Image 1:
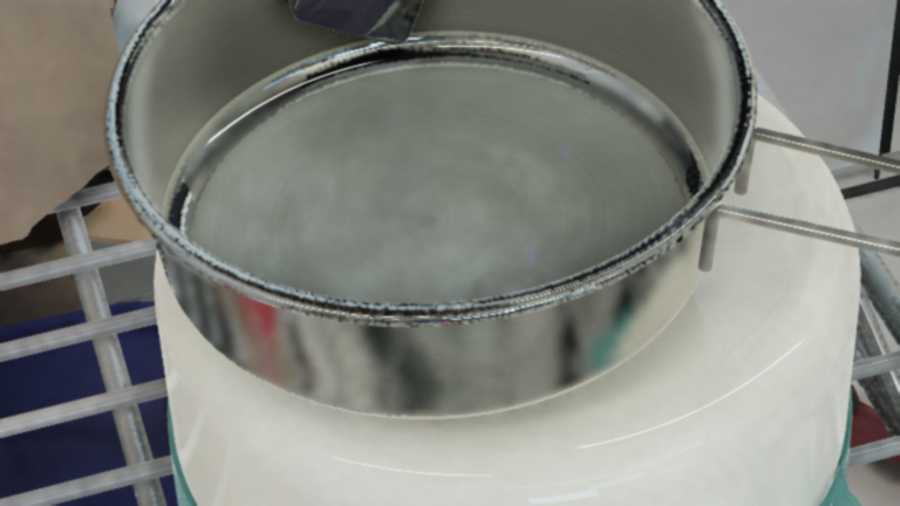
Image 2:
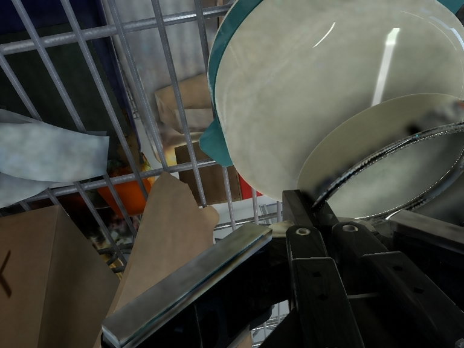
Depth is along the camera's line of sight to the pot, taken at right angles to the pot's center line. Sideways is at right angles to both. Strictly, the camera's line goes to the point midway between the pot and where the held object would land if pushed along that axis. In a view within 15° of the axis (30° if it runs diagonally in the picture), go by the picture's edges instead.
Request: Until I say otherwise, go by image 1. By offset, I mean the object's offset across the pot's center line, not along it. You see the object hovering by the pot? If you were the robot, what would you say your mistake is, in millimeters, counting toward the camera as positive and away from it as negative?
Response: +14.1 mm

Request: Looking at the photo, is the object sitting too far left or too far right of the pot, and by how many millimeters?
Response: Too far left, 9.8 mm
